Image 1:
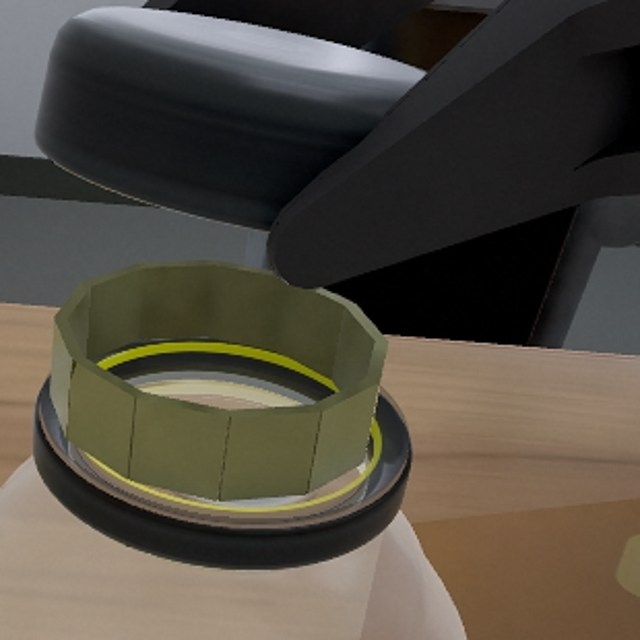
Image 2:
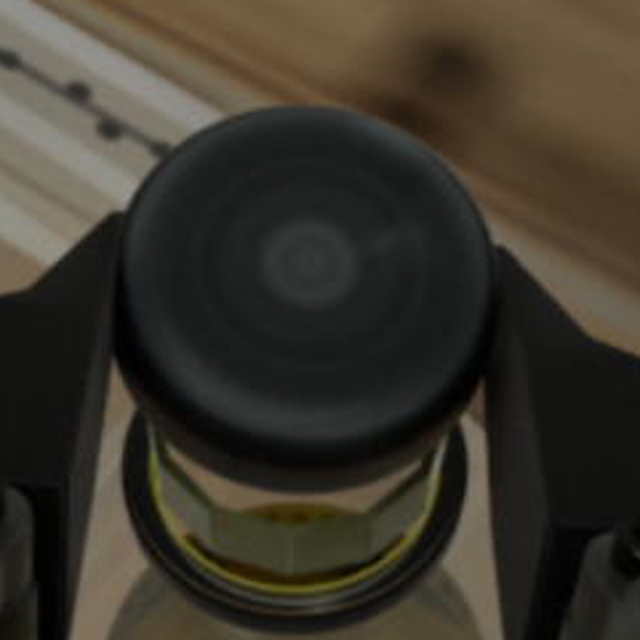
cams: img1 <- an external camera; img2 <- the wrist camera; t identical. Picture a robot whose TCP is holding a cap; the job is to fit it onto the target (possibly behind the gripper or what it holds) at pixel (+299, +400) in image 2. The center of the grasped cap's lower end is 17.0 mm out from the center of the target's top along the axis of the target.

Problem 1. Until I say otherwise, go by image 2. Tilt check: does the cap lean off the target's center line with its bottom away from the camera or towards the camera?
away
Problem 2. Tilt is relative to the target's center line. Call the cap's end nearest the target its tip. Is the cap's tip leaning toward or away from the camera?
It's leaning away from the camera.
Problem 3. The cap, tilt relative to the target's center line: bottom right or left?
left
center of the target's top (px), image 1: (220, 329)
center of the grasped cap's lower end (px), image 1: (235, 178)
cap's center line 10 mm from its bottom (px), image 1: (259, 77)
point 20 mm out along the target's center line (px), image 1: (243, 148)
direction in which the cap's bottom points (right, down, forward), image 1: [-0.18, 0.91, 0.36]
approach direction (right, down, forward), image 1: [-0.06, 0.87, 0.50]
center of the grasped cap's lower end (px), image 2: (301, 315)
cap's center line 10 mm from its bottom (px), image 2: (307, 276)
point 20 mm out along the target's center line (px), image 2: (300, 303)
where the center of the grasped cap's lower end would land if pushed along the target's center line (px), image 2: (300, 397)
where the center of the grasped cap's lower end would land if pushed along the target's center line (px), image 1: (216, 329)
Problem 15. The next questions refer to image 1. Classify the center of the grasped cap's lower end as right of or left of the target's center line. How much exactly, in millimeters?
left, 0.4 mm
